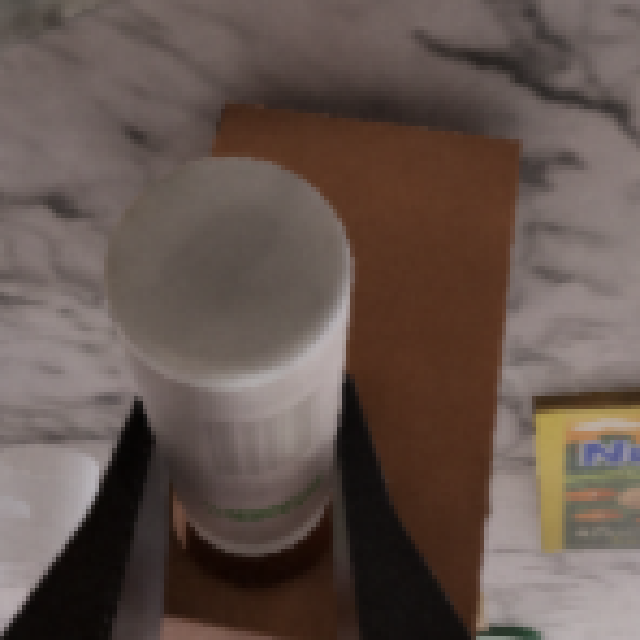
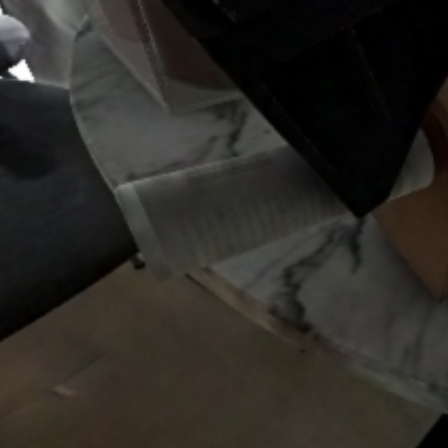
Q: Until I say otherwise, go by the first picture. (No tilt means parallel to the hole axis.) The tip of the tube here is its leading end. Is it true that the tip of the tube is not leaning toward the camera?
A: Yes
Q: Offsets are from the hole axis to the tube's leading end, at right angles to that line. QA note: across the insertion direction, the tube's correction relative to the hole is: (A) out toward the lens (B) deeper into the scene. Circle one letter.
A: A
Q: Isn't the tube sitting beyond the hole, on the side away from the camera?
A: Yes
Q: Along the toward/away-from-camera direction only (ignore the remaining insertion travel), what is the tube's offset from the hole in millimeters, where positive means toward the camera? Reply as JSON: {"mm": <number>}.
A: {"mm": -2.8}
